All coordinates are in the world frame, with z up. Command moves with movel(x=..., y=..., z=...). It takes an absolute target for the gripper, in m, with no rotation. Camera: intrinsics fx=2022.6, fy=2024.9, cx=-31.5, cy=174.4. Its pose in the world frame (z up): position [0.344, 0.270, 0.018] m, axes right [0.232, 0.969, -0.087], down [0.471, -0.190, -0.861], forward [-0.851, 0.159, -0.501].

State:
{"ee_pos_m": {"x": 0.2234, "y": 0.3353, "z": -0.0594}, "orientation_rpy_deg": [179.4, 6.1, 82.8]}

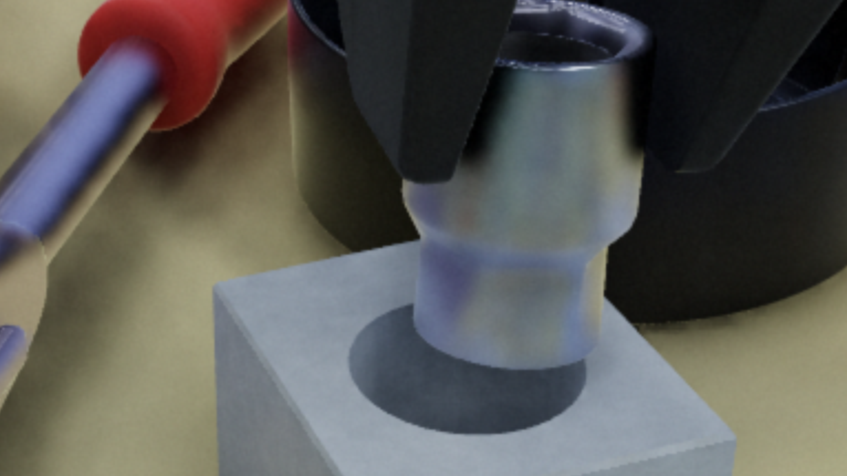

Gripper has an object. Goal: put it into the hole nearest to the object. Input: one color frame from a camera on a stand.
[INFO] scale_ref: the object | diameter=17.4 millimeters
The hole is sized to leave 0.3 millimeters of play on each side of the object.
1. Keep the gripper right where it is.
movel(x=0.2234, y=0.3353, z=-0.0594)
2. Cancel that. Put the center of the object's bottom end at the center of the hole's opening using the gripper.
movel(x=0.2248, y=0.3313, z=-0.0608)
